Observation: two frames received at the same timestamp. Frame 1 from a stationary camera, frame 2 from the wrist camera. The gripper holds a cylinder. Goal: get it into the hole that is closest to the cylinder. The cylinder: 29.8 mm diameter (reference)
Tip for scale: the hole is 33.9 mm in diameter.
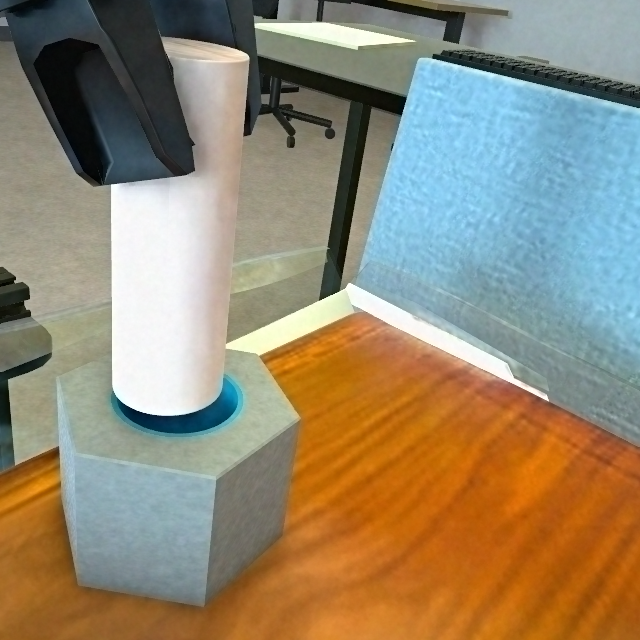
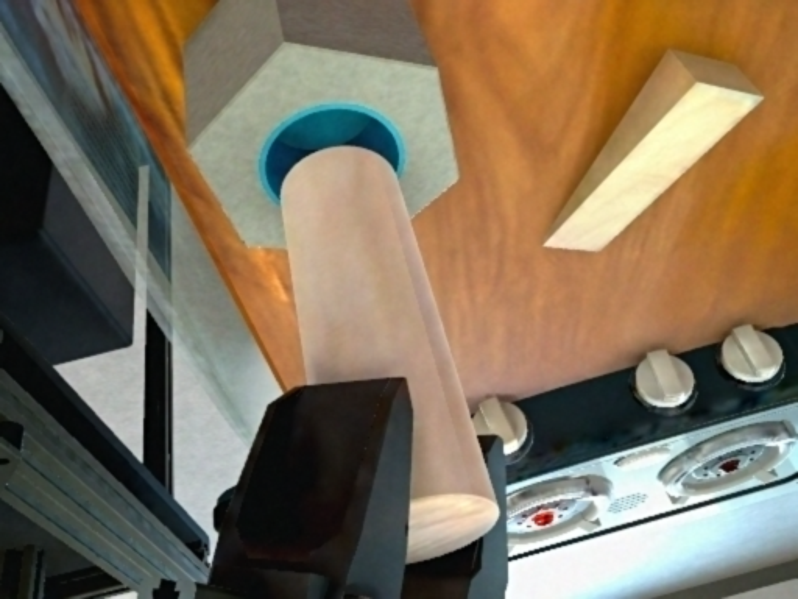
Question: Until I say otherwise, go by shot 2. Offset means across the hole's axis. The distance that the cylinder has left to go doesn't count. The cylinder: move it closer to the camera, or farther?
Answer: Closer
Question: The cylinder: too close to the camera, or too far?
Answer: Too far
